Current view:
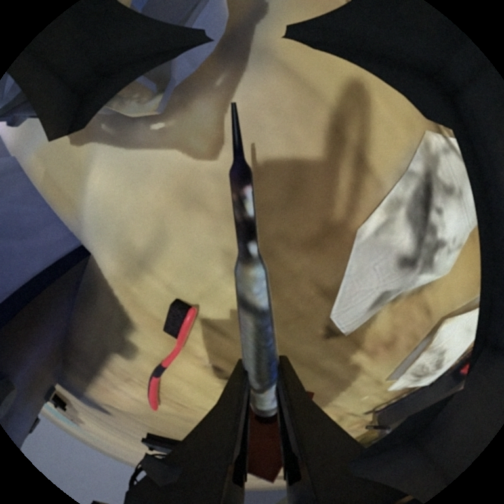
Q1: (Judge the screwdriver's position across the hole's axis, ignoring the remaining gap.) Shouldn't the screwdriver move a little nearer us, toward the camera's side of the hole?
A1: No
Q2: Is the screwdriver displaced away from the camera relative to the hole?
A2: No
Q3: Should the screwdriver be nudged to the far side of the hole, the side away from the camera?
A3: Yes
